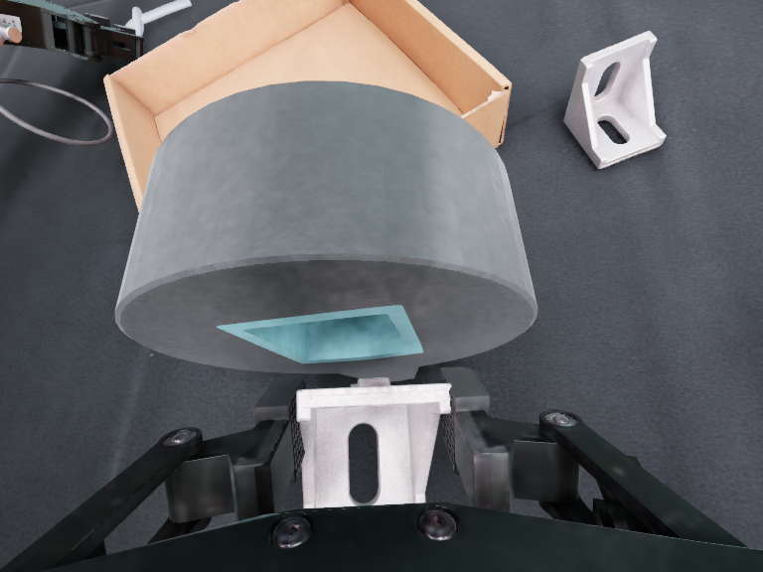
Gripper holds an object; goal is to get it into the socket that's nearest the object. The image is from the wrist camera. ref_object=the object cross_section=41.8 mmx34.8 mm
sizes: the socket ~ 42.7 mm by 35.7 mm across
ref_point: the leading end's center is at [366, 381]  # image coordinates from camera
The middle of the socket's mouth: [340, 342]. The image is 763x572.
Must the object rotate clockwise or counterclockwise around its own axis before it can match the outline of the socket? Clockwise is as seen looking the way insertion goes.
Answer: counterclockwise

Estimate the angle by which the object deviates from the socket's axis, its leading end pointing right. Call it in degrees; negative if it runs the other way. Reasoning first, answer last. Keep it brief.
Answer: Leading end at [366, 381]
30 mm back along its center line: [370, 503]
If it were straight, that would be at [370, 505]
The difference has a component of 0.6 px right
At about 4.01 px/mm, that's 0.6 / 4.01 = 0.1 mm
Its rear end leans asin(0.1 / 30) = 0° that way
Final answer: 0

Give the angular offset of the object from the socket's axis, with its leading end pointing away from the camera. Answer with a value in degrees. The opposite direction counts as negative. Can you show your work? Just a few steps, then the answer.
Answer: Leading end at [366, 381]
30 mm back along its center line: [370, 503]
If it were straight, that would be at [370, 505]
The difference has a component of 2.0 px away from the camera
At about 0.67 px/mm, that's 2.0 / 0.67 = 3.0 mm
Its rear end leans asin(3.0 / 30) = 6° that way, so its leading end points toward the camera
Final answer: -6

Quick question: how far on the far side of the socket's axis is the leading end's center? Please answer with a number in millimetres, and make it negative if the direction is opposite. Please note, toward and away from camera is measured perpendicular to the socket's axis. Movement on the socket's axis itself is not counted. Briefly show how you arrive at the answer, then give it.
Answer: Leading end at [366, 381], socket at [340, 342]
Gap along the axis ≈ 10.8 mm
Pushed straight in, it lands at [365, 342]
Its miss has a component of 1.0 px away from the camera
Scale that way ≈ 0.86 px/mm
Offset = 1.0 / 0.86 = 1.2 mm
Final answer: 1.2

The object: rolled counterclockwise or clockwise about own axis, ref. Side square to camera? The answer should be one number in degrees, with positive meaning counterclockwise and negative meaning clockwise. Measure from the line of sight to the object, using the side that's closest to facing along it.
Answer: -6

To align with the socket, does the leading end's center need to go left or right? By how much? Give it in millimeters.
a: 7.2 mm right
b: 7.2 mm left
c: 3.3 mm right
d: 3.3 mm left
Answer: b

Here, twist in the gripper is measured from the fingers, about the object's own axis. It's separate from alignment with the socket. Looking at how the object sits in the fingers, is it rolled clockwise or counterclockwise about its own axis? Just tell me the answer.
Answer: clockwise

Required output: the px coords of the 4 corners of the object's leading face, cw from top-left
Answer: [349, 384], [357, 378], [390, 377], [373, 383]

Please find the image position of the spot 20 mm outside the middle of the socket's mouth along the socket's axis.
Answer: [340, 417]

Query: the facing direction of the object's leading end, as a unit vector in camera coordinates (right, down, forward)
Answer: [-0.05, -0.96, 0.29]
